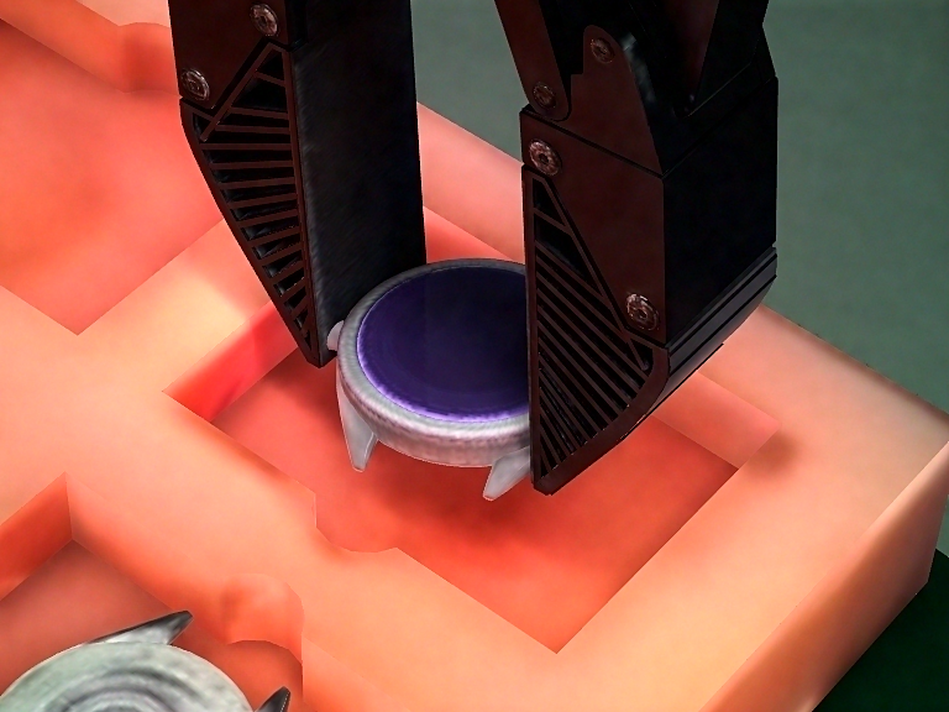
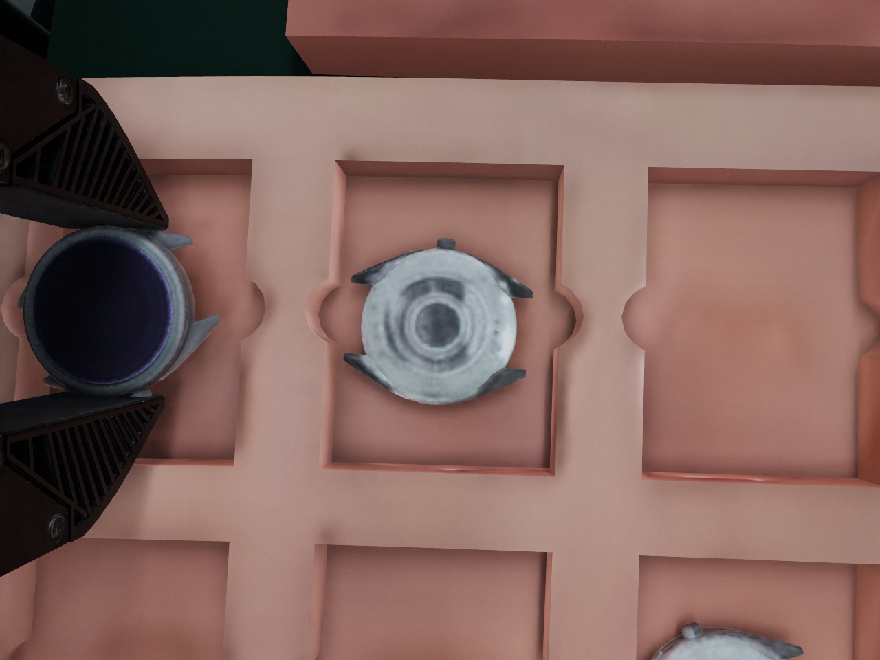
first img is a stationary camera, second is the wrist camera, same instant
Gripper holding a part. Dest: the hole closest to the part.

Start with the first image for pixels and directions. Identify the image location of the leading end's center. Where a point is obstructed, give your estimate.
x=473, y=388
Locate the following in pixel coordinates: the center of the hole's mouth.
x=471, y=408
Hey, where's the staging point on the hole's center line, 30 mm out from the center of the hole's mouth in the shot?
x=475, y=271
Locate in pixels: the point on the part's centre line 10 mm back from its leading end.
x=472, y=341
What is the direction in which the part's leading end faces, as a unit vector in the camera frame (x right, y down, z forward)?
[0.01, 0.74, 0.68]
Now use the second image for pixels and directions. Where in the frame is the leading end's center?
x=122, y=311
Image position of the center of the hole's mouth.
x=132, y=310
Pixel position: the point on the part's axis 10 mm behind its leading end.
x=101, y=310
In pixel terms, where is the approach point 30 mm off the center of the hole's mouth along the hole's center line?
x=68, y=300
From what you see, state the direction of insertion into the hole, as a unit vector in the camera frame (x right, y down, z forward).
[0.06, 0.05, 1.00]
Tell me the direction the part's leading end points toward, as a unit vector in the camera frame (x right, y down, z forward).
[0.08, -0.01, 1.00]
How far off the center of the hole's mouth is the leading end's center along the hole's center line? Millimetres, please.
3.5 mm
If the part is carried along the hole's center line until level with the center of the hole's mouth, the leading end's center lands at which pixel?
x=129, y=312
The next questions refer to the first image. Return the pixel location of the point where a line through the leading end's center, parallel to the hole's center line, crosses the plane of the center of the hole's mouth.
x=472, y=403
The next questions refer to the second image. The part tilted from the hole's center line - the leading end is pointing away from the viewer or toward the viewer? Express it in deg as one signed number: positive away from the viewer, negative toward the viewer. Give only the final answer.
-1
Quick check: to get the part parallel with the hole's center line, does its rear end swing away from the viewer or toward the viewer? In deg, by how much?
1° toward
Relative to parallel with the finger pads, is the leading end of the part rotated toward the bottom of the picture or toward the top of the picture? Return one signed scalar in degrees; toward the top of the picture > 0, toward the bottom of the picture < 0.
0
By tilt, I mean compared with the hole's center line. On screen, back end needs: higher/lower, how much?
Higher, 4°
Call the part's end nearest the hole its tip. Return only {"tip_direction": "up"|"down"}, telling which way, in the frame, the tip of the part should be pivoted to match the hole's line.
{"tip_direction": "down"}
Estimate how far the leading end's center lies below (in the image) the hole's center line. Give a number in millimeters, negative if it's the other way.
+0.6
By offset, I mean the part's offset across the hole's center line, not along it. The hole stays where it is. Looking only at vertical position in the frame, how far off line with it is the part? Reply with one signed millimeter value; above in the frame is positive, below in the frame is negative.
-0.6 mm
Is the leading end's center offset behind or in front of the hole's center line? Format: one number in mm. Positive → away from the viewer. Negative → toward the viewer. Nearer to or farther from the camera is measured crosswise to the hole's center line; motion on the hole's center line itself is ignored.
+0.8
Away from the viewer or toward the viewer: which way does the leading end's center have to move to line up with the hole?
Toward
